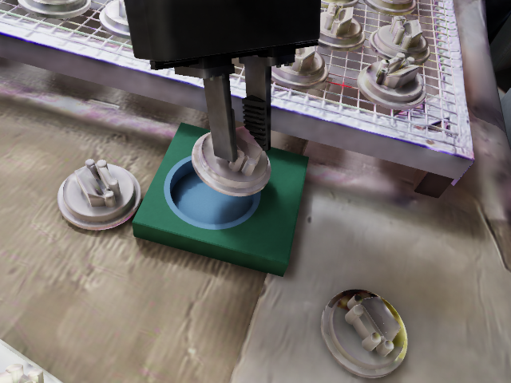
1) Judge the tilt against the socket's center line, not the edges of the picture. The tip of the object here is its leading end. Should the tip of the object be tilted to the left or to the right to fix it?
The tip should be tilted to the right.
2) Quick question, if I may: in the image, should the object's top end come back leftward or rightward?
It should come back 10° leftward.
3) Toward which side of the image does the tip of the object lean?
Left
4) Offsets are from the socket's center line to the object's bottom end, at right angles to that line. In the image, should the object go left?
Yes
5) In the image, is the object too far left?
No
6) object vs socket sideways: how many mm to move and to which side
12 mm, left
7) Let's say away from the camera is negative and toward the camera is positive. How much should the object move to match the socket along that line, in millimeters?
+10 mm
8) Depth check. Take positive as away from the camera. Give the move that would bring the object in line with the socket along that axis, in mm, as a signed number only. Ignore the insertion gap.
-10
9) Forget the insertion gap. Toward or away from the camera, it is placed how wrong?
Too far away from the camera
